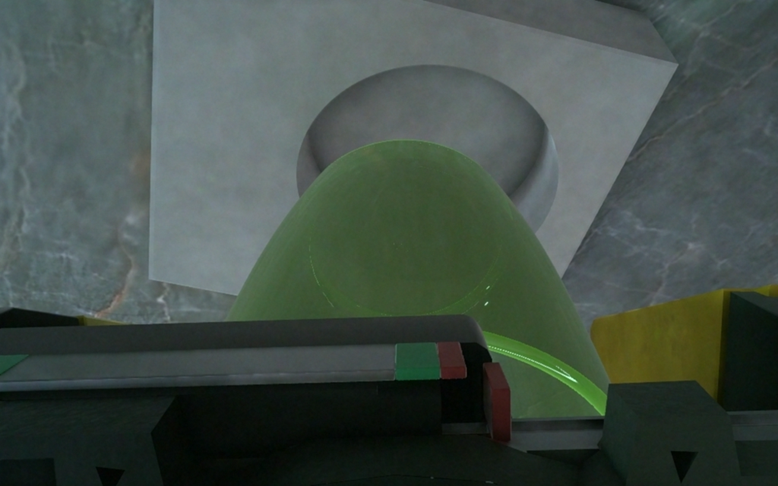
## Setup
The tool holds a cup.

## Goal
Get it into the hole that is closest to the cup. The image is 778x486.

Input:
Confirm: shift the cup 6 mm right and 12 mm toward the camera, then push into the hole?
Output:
No. Tilt the cup's tail end 7° away from the camera, pivoting on its leading end. Then make that move, and push it straight in.
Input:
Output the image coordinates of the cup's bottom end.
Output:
[404, 236]
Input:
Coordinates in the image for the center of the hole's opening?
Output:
[426, 185]
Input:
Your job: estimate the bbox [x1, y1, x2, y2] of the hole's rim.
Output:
[297, 64, 558, 281]
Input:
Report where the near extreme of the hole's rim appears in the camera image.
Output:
[427, 64]
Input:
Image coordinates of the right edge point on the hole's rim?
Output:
[557, 185]
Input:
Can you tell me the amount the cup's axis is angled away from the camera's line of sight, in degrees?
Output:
32°
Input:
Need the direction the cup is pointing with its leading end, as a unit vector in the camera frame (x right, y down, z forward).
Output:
[0.02, -0.54, 0.84]
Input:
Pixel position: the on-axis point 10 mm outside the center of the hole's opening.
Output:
[426, 206]
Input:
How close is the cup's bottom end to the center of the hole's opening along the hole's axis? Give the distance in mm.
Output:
8 mm
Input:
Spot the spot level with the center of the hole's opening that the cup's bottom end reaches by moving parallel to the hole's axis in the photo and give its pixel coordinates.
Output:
[404, 218]
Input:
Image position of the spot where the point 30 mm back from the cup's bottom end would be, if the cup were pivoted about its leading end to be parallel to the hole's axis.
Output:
[403, 311]
